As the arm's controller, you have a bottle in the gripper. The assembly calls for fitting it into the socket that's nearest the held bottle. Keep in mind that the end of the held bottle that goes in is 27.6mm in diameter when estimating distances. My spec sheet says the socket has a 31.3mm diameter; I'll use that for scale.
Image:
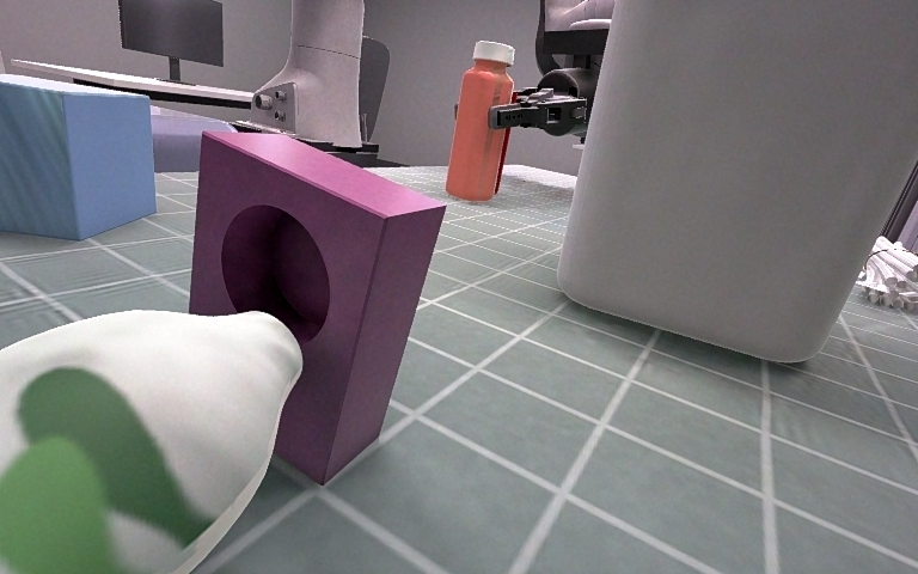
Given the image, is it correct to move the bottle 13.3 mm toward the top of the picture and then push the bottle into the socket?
Not yet. Swing the bottle's rear end 8° toward the top of the picture and 3° to the far side, pivoting on its leading end. Then make that move, and slide it straight in.
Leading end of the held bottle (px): [269, 348]
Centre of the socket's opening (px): [272, 278]
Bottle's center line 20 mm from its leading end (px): [186, 405]
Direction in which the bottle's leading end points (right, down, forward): [0.34, -0.36, 0.87]
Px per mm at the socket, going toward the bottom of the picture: 4.7
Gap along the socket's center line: 7.6 mm
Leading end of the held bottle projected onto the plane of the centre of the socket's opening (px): [297, 335]
